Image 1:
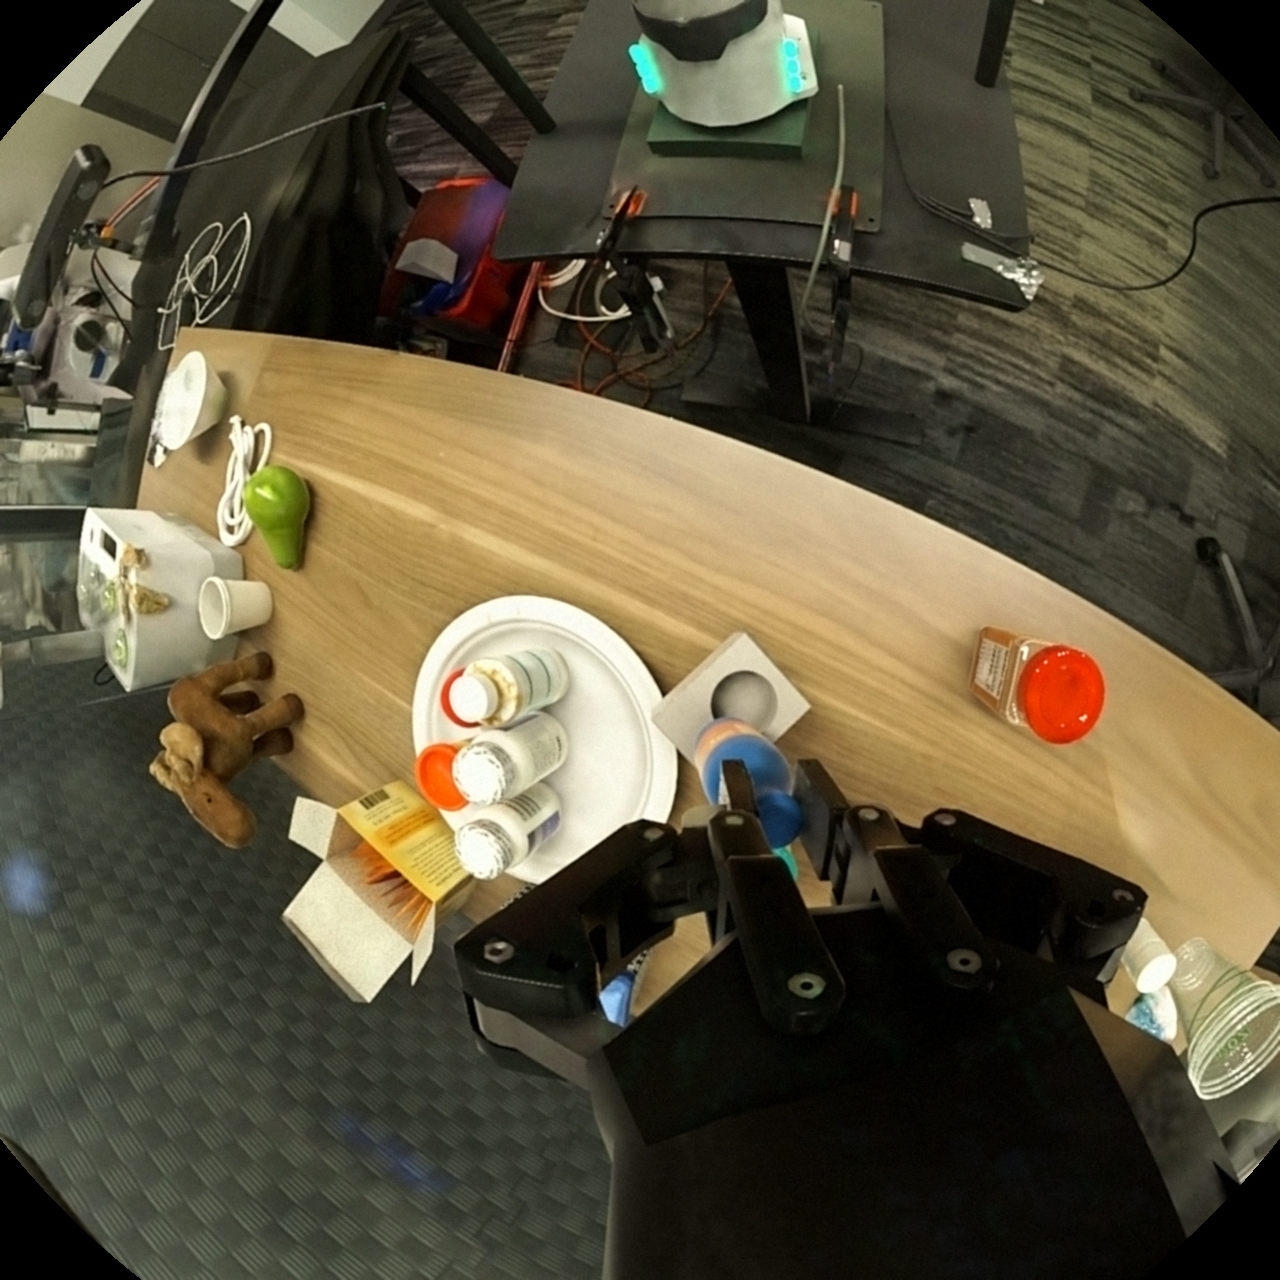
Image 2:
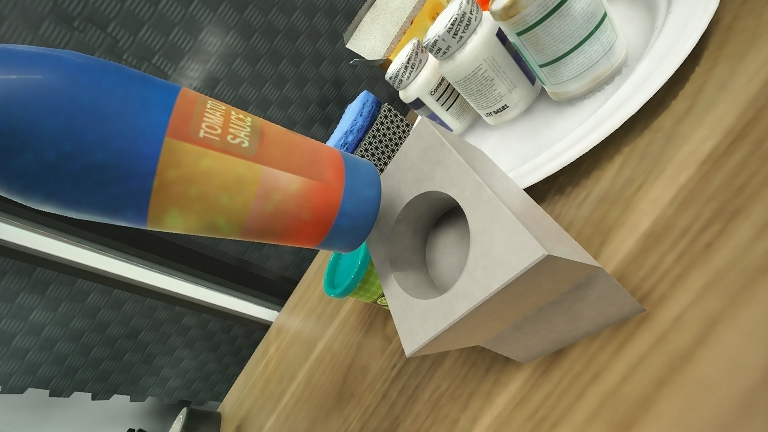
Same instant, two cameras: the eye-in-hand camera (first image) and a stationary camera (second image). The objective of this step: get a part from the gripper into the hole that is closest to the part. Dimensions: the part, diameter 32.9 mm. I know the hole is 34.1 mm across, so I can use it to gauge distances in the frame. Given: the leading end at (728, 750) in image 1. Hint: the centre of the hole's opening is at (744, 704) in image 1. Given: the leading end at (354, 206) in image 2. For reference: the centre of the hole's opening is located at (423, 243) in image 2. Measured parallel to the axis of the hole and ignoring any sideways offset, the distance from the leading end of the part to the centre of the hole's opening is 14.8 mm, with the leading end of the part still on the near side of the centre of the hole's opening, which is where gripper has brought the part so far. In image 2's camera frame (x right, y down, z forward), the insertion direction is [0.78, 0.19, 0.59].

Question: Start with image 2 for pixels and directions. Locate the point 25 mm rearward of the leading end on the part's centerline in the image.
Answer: (281, 188)
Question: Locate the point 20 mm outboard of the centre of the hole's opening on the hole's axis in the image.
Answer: (371, 233)
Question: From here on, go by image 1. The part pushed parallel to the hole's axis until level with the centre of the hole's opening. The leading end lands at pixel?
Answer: (724, 744)
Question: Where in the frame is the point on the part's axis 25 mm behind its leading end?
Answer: (735, 762)
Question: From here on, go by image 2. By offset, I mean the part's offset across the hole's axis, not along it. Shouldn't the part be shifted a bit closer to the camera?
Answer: Yes
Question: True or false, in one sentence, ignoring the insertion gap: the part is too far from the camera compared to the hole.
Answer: True, it is too far from the camera.
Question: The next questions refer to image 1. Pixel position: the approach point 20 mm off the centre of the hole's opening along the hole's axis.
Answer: (751, 709)
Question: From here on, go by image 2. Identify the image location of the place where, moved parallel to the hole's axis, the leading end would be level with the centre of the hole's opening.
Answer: (387, 214)
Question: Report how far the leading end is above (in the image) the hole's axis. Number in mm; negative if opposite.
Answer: 7
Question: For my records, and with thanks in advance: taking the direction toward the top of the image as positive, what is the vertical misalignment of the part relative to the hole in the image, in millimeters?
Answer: +7 mm
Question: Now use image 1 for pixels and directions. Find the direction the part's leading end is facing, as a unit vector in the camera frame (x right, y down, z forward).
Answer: [0.03, 0.00, 1.00]
